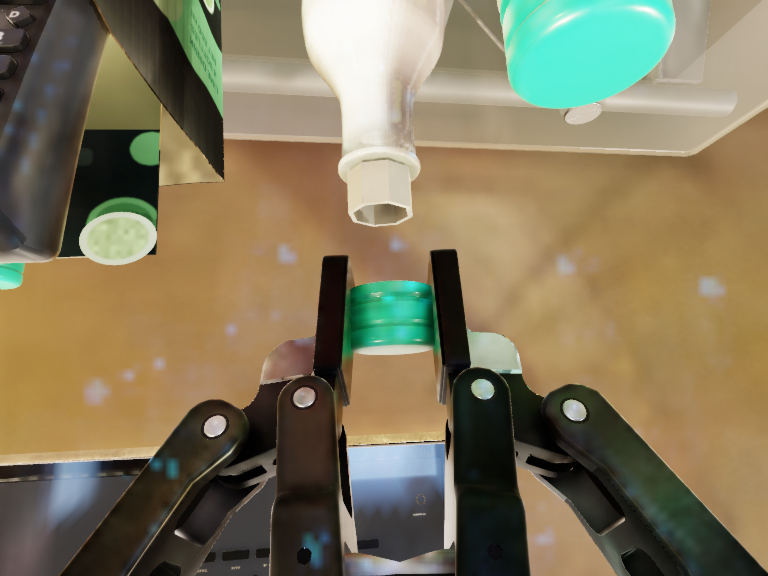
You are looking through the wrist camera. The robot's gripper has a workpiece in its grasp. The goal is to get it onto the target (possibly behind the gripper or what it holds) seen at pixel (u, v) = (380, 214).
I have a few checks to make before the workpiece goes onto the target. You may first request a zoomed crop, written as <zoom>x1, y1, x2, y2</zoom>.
<zoom>230, 160, 500, 430</zoom>
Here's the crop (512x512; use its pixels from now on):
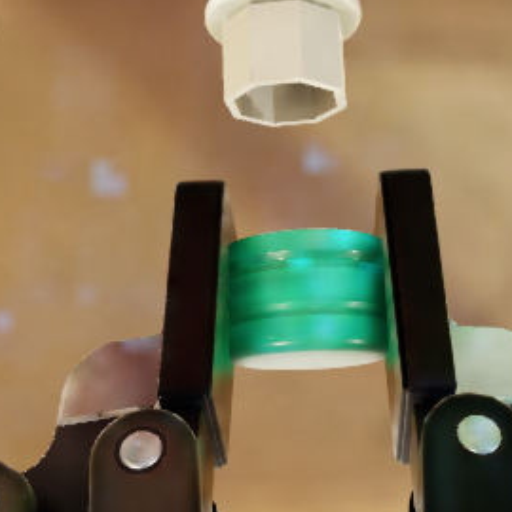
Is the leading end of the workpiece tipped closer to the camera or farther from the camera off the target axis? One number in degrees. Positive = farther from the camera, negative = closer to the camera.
2
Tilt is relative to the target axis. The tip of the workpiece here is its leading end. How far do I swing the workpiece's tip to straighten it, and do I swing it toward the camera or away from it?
2°, toward the camera
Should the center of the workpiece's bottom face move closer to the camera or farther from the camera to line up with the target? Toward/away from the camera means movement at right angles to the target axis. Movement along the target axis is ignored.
farther
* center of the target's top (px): (285, 103)
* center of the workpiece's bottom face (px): (305, 250)
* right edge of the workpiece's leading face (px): (389, 247)
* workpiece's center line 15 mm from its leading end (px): (309, 349)
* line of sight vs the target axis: 68°
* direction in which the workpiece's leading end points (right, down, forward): [-0.04, -0.97, 0.26]
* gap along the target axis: 26 mm
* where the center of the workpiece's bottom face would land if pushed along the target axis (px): (298, 92)
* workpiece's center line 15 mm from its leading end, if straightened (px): (309, 349)
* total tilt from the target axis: 2°
